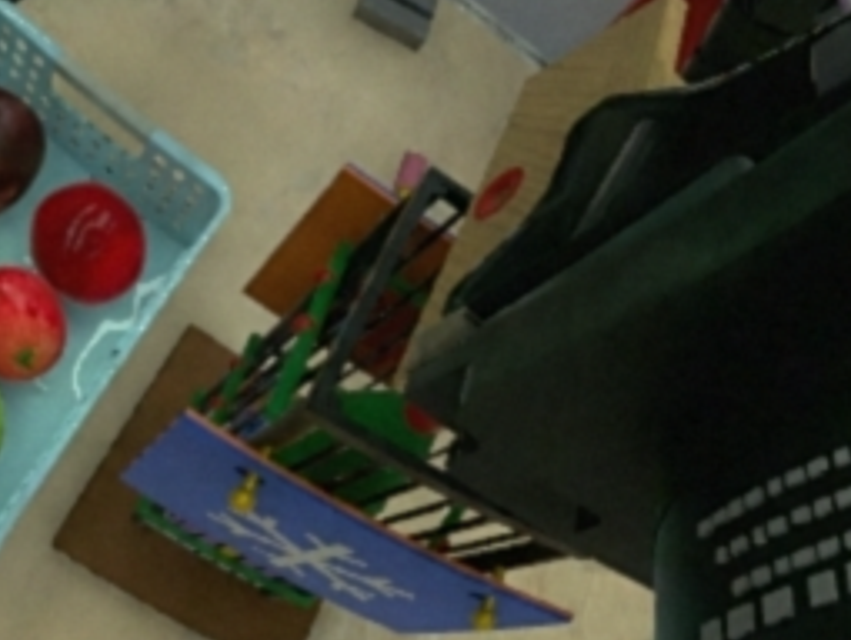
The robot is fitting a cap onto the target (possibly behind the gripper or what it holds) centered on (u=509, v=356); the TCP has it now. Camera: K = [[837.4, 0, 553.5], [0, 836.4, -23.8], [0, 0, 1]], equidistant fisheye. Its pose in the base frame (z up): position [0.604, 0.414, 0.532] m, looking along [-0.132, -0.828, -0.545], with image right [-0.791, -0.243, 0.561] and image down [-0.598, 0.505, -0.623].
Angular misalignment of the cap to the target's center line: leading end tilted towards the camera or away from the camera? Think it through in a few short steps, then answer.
If it were straight, the cap would be seen about 44° from end-on
It's seen about 52° from end-on
Its tail end leans 52 - 44 = 8° away from the camera, so its leading end points towards the camera
=> Towards
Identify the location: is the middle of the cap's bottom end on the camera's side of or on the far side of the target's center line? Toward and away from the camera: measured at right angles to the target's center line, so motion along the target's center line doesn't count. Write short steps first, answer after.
Leading end at (608, 327), target at (509, 356)
Gap along the axis ≈ 37.7 mm
Pushed straight on, it lands at (532, 369)
Its miss has a component of 13.9 px away from the camera
Scale that way ≈ 2.58 px/mm
Offset = 13.9 / 2.58 = 5.4 mm
=> Far side
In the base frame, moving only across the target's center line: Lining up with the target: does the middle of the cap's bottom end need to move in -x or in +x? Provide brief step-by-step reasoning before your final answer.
Move down in the image ≈ -6.9 mm, along [-0.82, 0.57, 0.00]
Move away from the camera ≈ -5.4 mm, along [-0.57, -0.82, 0.00]
x: -6.9 × -0.82 + -5.4 × -0.57 = 8.7 mm
=> +x
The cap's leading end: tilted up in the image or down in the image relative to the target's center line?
Up
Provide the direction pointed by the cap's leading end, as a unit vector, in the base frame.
[0.20, 0.01, -0.98]
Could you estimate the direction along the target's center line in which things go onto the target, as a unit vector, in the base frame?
[0.00, 0.00, -1.00]
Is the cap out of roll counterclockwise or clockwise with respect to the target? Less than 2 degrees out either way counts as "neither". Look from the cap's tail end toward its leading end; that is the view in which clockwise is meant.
neither
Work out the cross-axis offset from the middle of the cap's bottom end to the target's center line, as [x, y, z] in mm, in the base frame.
[8.7, 0.5, 0.0]
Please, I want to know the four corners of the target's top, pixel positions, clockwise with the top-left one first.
(431, 162), (657, 310), (599, 559), (304, 407)
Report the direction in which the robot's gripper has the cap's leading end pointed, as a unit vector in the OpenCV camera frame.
[-0.71, 0.50, 0.50]
